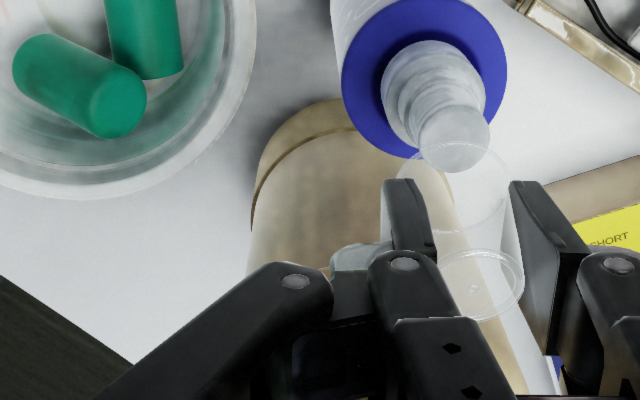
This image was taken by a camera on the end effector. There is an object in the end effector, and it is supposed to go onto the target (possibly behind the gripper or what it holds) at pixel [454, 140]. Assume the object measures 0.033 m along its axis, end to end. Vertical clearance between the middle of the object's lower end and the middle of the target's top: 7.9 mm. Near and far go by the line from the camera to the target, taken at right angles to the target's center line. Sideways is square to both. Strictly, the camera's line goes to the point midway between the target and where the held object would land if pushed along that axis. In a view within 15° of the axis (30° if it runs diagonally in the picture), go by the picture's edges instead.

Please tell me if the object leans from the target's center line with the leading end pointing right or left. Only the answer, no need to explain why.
right
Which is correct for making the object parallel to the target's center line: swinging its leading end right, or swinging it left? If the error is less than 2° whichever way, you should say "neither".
left
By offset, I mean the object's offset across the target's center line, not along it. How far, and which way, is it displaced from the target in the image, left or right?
5.4 mm left
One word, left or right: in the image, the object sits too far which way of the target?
left
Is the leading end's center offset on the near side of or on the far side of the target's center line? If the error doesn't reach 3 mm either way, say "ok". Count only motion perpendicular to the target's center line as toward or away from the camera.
far side
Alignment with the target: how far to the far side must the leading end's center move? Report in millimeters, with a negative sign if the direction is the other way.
-7.6
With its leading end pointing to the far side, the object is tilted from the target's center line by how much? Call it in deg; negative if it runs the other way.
-13
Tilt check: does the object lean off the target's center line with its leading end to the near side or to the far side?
near side
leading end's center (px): [451, 188]
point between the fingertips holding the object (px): [458, 219]
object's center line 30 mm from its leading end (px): [470, 278]
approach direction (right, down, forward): [-0.01, -0.41, 0.91]
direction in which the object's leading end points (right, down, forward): [0.00, -0.63, 0.78]
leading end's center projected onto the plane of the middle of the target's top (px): [445, 175]
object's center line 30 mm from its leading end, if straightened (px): [476, 248]
